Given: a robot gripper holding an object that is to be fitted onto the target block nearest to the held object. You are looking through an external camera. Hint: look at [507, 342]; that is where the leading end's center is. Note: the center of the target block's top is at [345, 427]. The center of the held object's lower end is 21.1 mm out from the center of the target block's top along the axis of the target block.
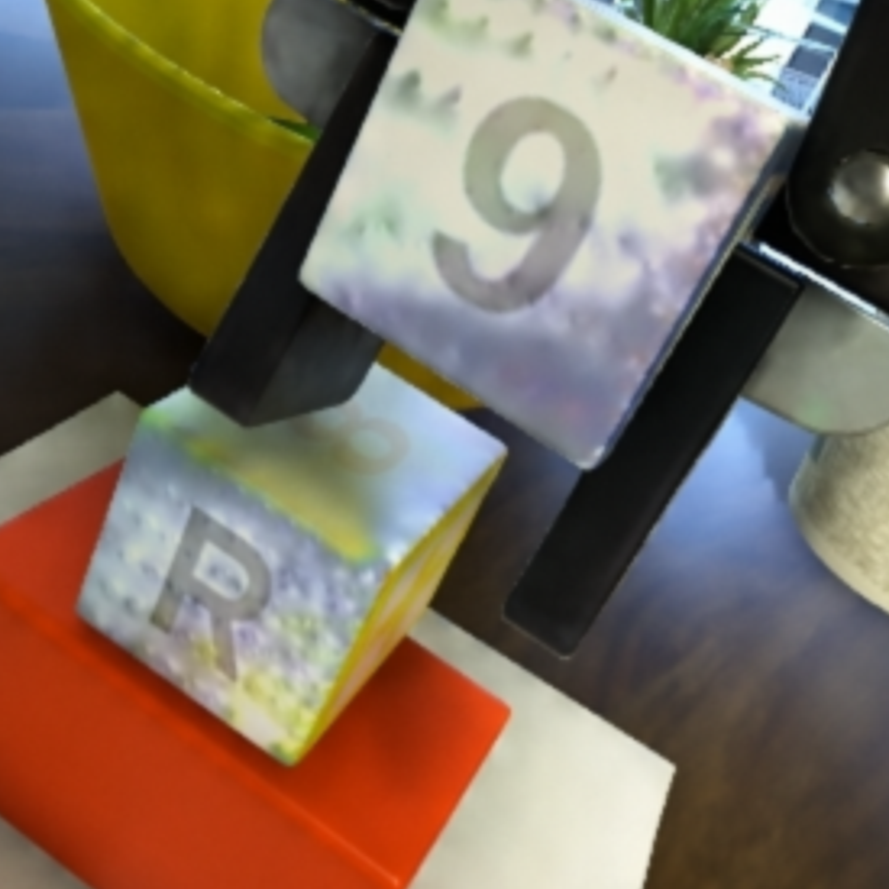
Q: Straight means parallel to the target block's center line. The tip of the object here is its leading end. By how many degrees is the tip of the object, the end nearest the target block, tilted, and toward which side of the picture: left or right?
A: 2° to the left
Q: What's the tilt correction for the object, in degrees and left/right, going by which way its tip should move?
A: 2° right
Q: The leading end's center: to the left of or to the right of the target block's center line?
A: Right
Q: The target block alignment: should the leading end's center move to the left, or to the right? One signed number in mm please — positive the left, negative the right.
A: 11.1
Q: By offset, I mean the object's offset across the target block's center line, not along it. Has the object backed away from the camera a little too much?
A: No
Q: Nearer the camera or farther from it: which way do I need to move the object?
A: Farther from it.
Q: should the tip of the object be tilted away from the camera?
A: yes
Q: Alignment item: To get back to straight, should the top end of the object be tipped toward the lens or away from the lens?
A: The top end should be tipped 6° toward the lens.
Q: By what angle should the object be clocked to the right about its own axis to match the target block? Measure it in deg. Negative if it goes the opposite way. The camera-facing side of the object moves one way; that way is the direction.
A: 3
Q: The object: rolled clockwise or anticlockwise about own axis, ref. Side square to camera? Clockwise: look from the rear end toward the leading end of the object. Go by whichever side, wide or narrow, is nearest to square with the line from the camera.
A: Clockwise
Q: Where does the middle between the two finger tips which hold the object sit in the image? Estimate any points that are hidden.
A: [412, 503]
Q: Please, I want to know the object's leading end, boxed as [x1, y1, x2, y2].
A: [289, 247, 678, 480]
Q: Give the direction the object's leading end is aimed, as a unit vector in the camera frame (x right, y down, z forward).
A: [-0.45, 0.85, 0.27]
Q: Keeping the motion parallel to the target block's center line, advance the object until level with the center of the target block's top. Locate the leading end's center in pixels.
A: [426, 509]
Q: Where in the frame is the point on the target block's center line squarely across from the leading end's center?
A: [415, 263]
